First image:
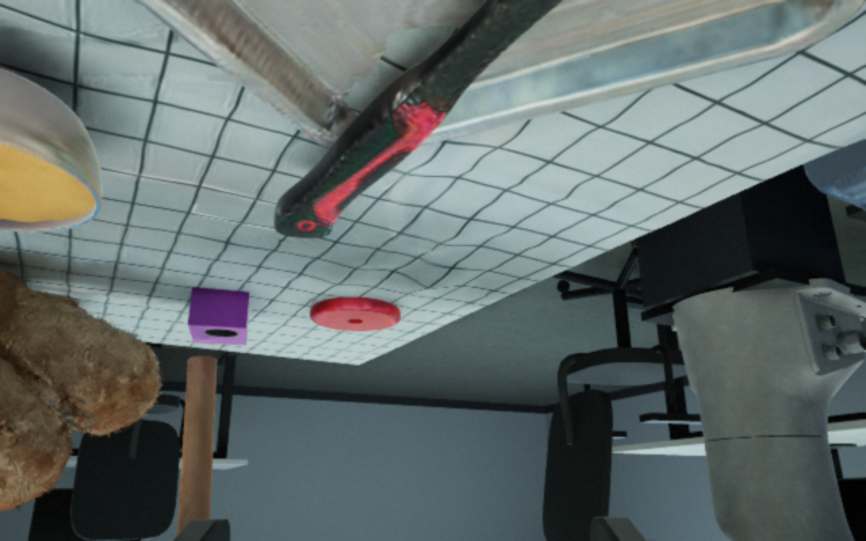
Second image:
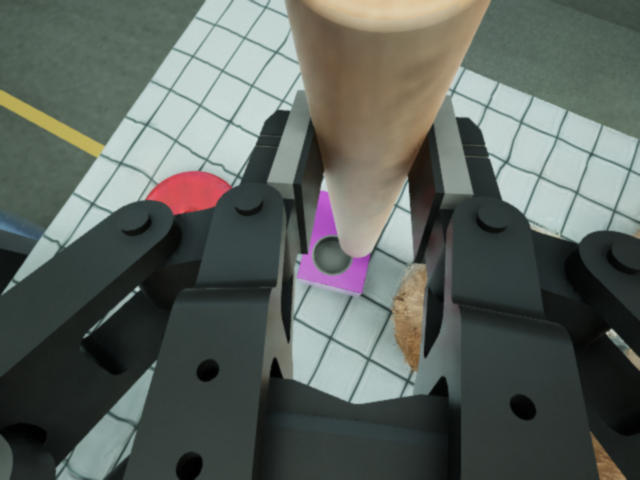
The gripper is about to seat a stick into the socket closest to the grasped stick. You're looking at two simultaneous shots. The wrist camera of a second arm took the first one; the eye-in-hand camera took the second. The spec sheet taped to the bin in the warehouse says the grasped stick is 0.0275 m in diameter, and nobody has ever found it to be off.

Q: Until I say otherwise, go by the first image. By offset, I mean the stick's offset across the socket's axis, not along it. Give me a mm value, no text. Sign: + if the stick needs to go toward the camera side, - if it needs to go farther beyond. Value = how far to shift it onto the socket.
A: 12.1
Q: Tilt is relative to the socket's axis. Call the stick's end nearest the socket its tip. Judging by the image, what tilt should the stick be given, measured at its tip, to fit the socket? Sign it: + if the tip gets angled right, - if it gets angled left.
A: 3°
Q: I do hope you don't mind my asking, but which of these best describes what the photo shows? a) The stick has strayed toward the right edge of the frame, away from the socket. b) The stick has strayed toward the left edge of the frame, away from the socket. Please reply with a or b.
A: b
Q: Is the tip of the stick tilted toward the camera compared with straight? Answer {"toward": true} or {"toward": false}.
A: {"toward": false}
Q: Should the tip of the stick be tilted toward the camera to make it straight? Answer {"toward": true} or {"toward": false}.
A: {"toward": true}
